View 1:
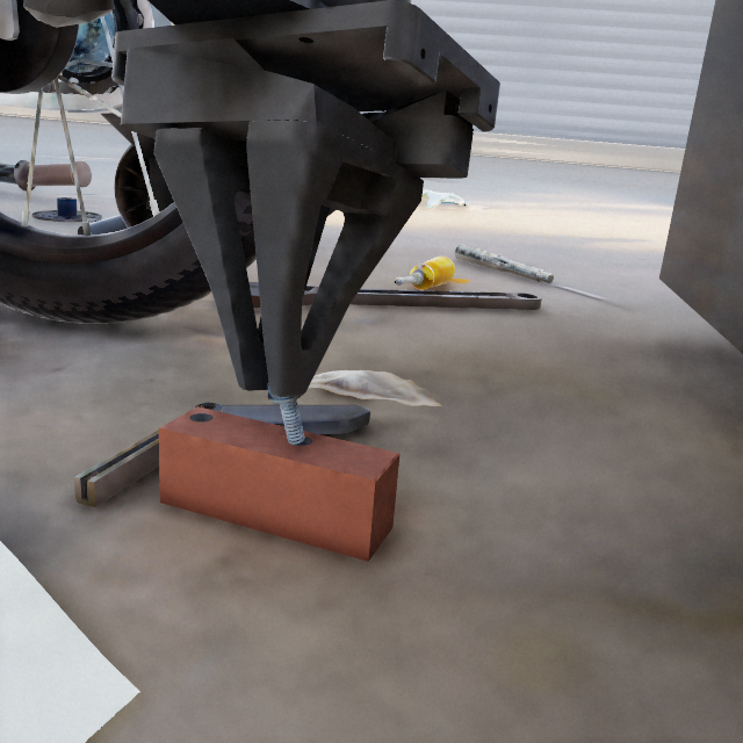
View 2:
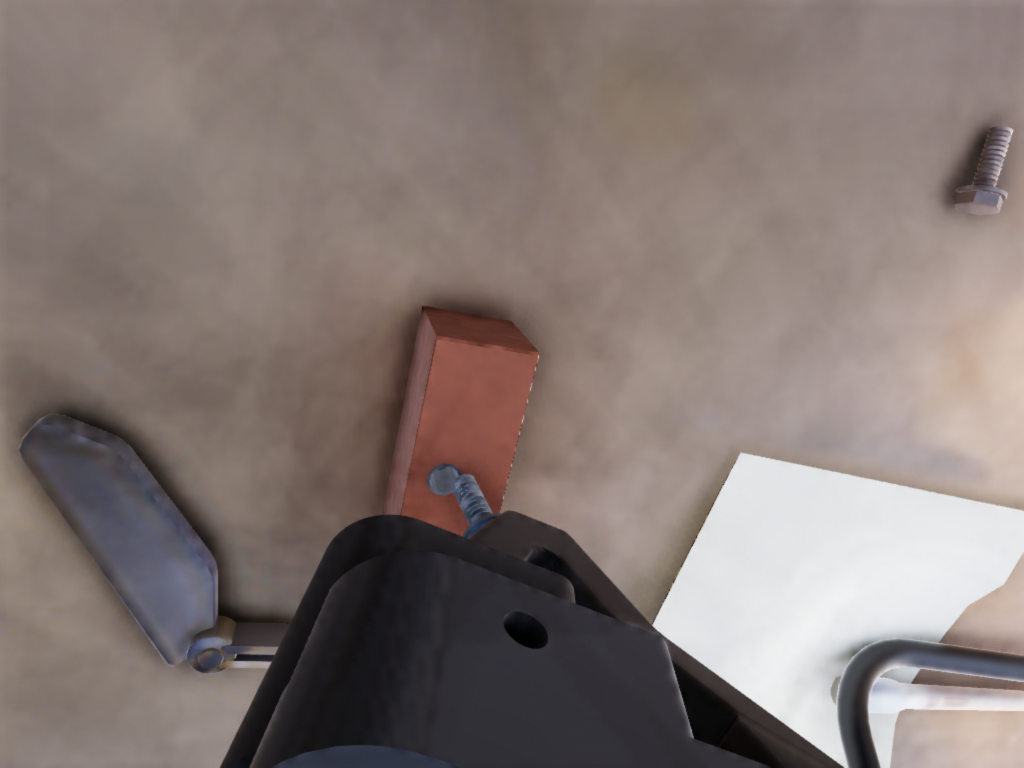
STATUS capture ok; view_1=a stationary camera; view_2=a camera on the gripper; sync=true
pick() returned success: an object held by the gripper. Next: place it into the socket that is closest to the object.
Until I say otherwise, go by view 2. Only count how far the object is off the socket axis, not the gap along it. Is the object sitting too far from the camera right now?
Yes
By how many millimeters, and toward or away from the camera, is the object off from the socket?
1.5 mm away from the camera.
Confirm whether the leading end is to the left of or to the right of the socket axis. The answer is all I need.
right
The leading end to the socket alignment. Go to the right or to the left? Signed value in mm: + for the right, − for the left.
-3.8
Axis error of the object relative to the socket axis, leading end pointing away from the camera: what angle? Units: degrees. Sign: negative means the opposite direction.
-13.3
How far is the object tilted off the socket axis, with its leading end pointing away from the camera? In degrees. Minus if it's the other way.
-13.3
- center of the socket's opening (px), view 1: (300, 440)
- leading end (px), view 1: (296, 439)
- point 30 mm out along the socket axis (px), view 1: (304, 356)
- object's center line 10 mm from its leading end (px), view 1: (290, 413)
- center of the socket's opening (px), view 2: (444, 479)
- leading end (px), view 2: (463, 484)
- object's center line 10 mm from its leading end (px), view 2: (477, 512)
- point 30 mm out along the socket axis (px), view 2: (466, 554)
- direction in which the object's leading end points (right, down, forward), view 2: [-0.36, -0.50, 0.79]
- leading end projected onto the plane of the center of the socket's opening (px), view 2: (462, 479)
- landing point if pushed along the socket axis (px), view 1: (296, 445)
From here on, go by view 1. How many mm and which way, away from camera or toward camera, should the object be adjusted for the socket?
3.8 mm away from the camera.
